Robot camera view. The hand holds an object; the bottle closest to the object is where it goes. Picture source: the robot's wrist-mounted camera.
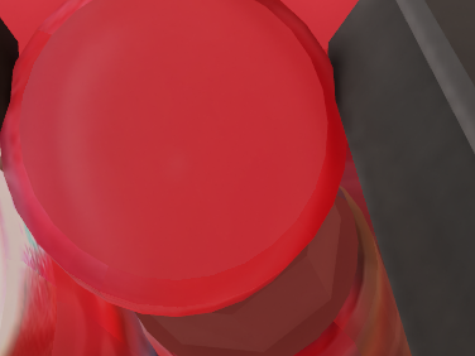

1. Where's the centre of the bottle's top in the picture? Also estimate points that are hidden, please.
[202, 201]
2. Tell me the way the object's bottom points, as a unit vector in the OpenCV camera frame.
[-0.01, 0.14, 0.99]
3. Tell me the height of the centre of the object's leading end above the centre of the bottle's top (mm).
6.9
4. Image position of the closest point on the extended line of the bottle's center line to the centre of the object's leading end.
[186, 179]
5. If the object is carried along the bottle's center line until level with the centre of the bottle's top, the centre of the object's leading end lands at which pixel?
[189, 186]
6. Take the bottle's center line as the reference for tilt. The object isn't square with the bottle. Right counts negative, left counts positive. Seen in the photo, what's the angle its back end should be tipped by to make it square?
13°
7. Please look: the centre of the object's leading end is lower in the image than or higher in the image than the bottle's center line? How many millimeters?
1.7 mm higher
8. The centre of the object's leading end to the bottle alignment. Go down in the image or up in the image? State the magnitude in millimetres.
1.7 mm down
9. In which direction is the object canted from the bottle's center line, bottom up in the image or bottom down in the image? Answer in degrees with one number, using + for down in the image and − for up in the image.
-11
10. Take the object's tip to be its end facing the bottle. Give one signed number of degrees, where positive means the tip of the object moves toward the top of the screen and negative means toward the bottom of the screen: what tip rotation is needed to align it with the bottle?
-11
